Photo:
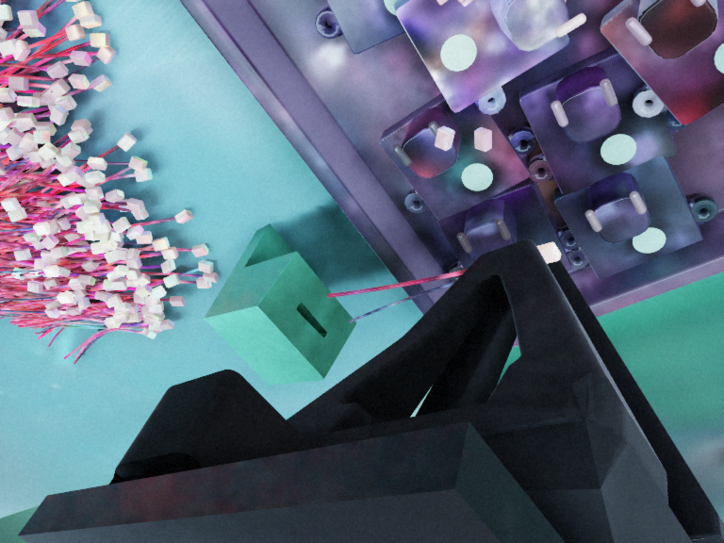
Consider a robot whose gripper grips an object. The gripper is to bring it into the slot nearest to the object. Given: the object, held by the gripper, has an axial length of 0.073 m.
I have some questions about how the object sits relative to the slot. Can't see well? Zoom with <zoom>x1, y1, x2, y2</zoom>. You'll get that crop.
<zoom>260, 220, 500, 460</zoom>
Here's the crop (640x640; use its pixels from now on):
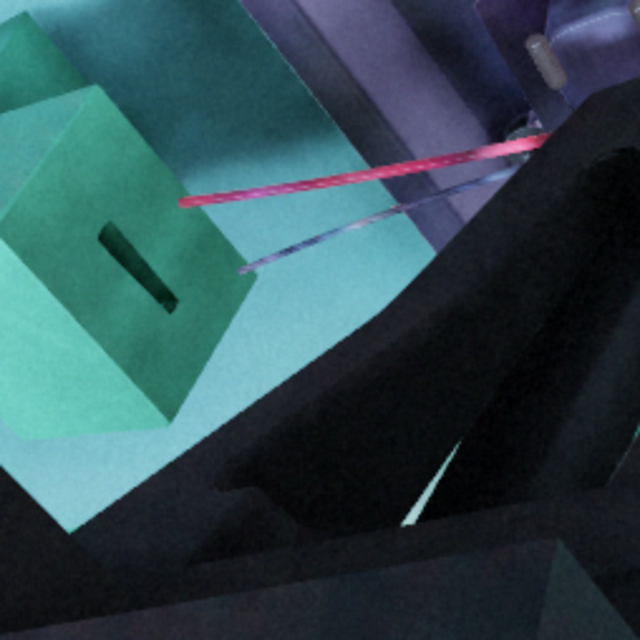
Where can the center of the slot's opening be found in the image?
x=138, y=269
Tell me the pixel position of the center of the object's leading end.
x=209, y=236
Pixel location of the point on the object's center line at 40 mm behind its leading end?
x=492, y=166
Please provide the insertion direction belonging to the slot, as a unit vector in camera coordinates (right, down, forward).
[-0.71, 0.18, 0.69]
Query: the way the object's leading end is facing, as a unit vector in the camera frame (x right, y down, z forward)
[-0.73, 0.22, 0.65]
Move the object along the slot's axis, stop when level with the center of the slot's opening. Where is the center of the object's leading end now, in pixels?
x=122, y=254
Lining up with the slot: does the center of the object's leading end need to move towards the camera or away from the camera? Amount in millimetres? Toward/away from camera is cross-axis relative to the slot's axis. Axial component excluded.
Away, 2.2 mm
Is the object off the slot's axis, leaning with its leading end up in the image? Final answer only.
No
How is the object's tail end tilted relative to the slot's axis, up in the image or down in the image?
Up
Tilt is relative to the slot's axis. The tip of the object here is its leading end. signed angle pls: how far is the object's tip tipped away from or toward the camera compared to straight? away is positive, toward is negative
-3°
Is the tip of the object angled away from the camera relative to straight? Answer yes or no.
no
